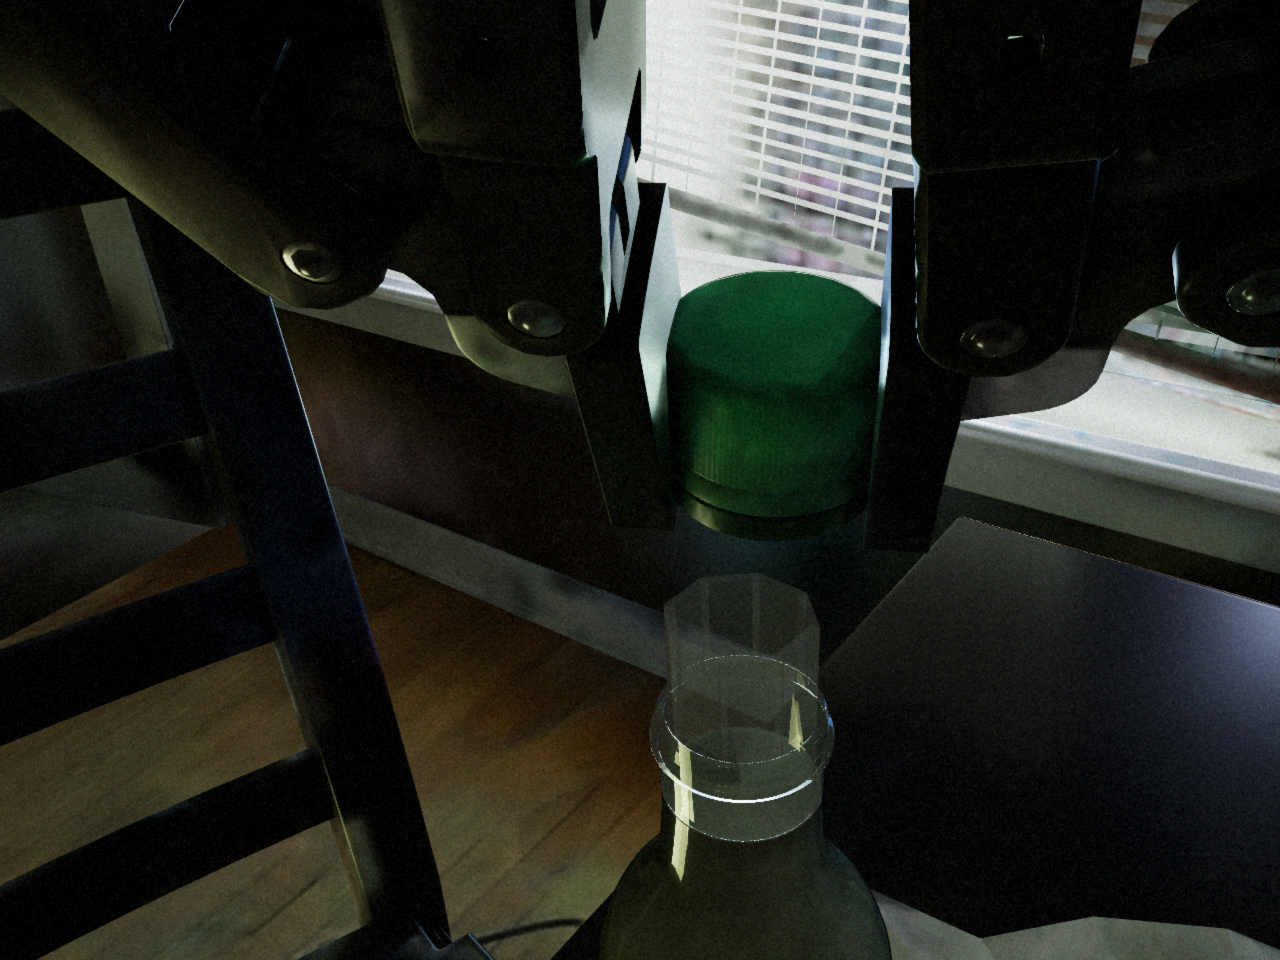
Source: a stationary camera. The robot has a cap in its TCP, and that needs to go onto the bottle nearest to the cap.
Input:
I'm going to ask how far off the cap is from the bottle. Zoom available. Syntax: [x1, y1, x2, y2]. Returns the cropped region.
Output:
[510, 200, 1050, 740]
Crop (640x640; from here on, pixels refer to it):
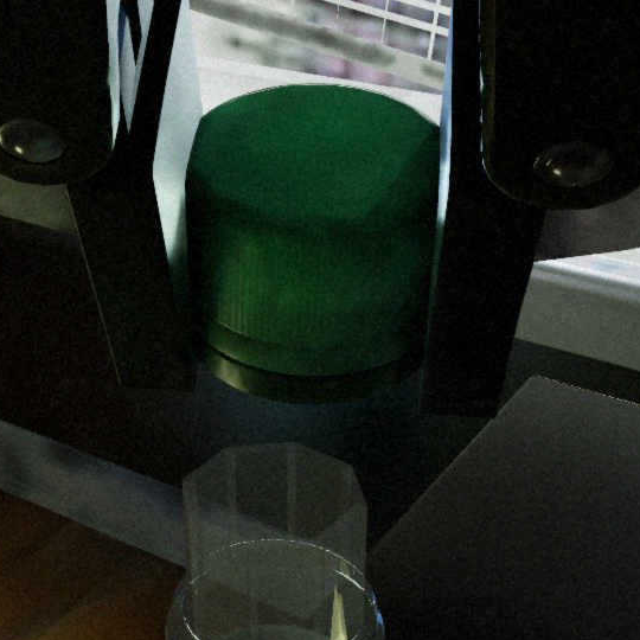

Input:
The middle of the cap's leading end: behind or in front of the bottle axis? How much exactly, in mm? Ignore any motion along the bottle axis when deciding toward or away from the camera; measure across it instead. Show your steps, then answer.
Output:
Leading end at (309, 321), bottle at (272, 493)
Gap along the axis ≈ 22.9 mm
Pushed straight on, it lands at (308, 503)
Its miss has a component of 10.3 px toward the viewer
Scale that way ≈ 5.39 px/mm
Offset = 10.3 / 5.39 = 1.9 mm
Answer: in front, 1.9 mm

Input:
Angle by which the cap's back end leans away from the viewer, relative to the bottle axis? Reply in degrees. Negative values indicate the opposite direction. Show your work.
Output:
If it were straight, the cap would be seen about 61° from end-on
It's seen about 50° from end-on
Its back end leans 61 - 50 = 11° toward the viewer, so its leading end points away from the viewer
Answer: -11

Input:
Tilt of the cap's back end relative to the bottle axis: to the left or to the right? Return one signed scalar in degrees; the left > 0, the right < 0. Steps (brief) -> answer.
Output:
Leading end at (309, 321)
20 mm back along its center line: (315, 153)
If it were straight, that would be at (310, 134)
The difference has a component of 4.1 px to the right
At about 10.85 px/mm, that's 4.1 / 10.85 = 0.4 mm
Its back end leans asin(0.4 / 20) = 1° that way, so its leading end points to the left
Answer: -1
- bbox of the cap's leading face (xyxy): [184, 247, 435, 407]
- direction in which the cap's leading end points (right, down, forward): [0.05, 0.76, 0.64]
